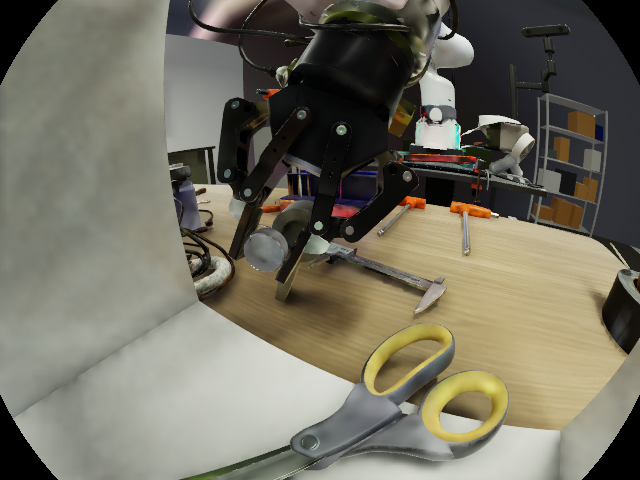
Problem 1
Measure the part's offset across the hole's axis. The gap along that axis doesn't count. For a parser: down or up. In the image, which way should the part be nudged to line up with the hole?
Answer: down
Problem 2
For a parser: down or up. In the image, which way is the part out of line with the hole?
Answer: up
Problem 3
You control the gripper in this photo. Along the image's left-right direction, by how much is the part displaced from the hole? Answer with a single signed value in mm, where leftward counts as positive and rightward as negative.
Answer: +11 mm
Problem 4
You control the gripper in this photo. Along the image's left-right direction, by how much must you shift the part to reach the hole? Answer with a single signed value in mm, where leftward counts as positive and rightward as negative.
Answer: -11 mm
